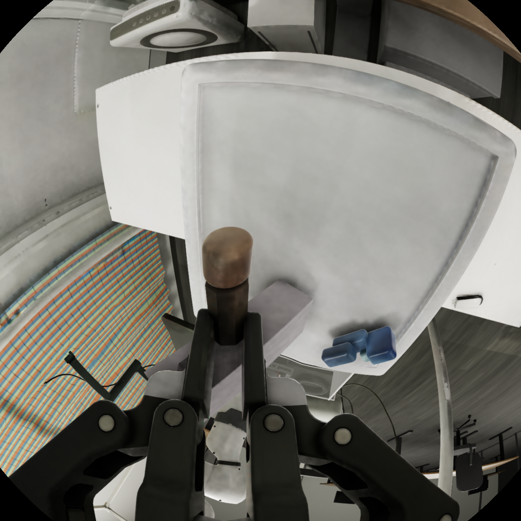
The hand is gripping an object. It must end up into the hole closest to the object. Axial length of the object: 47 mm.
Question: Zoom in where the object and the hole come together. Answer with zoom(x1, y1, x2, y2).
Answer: zoom(100, 210, 330, 440)
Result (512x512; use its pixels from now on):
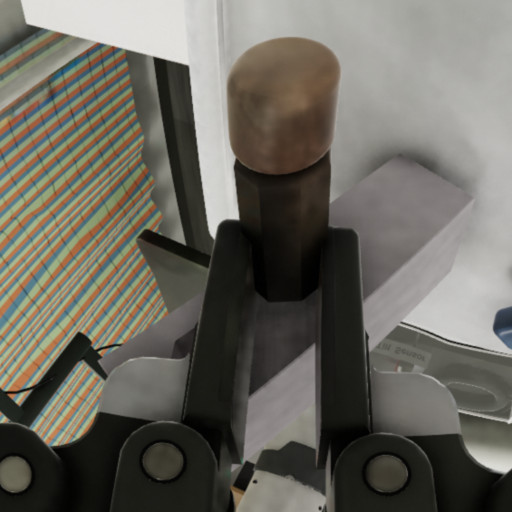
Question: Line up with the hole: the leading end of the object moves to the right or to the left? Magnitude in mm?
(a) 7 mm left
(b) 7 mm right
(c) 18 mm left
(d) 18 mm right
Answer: c
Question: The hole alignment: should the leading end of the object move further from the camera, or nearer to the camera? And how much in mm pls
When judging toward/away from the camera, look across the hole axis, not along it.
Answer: Nearer, 9 mm
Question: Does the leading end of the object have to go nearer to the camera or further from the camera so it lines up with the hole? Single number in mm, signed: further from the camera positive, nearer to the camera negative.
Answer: -9
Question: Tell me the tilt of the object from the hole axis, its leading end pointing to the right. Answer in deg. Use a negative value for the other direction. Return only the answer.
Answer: 1
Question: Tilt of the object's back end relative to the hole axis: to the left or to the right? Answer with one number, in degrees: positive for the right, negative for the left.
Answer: -1
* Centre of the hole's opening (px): (209, 356)
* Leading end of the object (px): (288, 276)
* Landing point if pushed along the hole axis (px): (289, 308)
